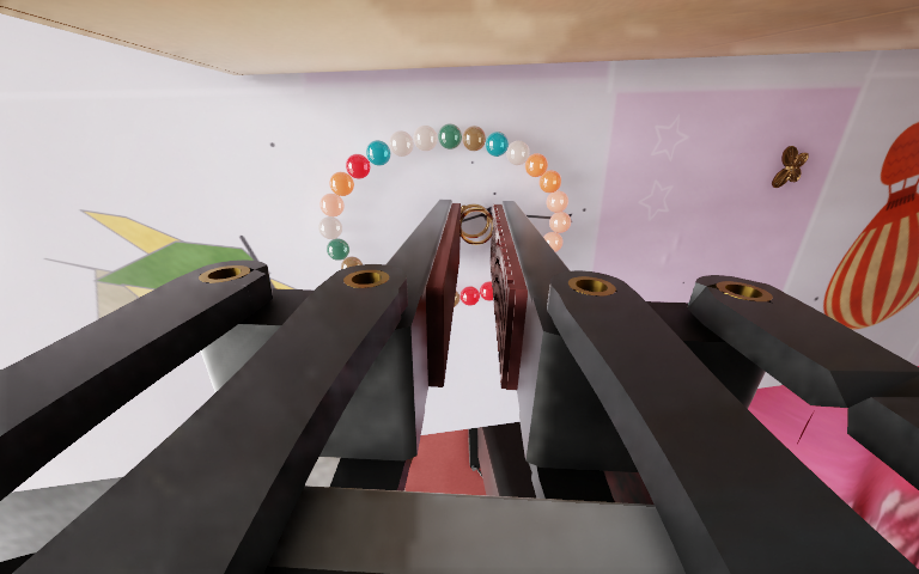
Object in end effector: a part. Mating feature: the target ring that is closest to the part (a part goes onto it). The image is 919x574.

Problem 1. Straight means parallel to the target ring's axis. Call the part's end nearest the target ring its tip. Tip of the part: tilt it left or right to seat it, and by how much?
Left by 10.0°
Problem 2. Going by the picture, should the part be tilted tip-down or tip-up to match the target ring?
tip-up
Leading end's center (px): [477, 225]
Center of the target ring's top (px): [473, 221]
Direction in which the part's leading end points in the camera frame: [0.04, -0.23, 0.97]
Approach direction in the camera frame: [-0.14, -0.41, 0.90]
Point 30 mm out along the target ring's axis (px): [491, 246]
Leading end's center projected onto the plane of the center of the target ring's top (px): [473, 221]
